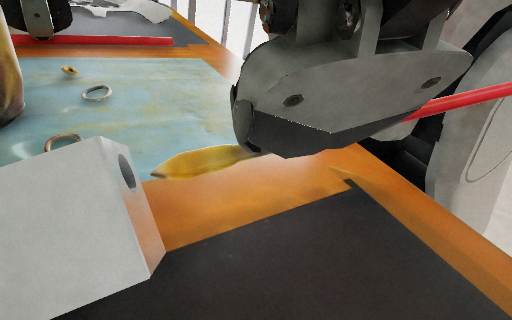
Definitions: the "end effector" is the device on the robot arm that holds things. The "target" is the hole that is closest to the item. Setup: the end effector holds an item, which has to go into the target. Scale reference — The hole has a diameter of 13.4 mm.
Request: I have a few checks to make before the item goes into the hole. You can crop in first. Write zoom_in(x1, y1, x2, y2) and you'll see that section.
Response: zoom_in(70, 110, 240, 280)
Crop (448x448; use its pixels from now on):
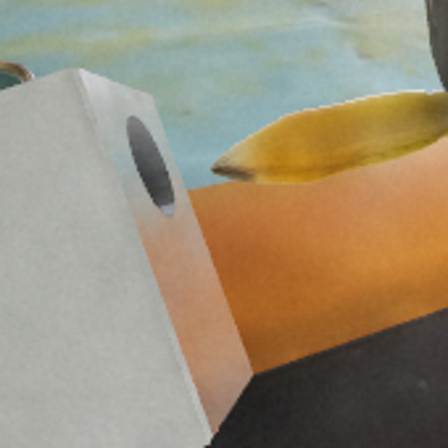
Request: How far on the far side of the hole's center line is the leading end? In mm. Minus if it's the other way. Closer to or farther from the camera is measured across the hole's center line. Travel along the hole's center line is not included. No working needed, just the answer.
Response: +1.9
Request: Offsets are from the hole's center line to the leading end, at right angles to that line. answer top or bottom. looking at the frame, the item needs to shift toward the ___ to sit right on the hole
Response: top
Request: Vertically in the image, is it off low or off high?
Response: Low
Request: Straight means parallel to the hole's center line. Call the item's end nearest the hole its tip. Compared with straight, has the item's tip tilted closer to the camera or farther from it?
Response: Closer to the camera.
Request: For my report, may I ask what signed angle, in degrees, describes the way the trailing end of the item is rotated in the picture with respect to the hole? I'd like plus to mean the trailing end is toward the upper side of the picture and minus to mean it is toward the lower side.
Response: -6.6°
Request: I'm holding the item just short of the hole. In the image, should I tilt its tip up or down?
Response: Down
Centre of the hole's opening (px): (152, 166)
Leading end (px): (209, 170)
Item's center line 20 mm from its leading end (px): (363, 134)
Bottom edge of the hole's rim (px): (172, 217)
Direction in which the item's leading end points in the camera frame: [-0.95, 0.23, -0.22]
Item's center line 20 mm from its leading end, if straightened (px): (358, 117)
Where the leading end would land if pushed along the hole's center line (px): (164, 186)
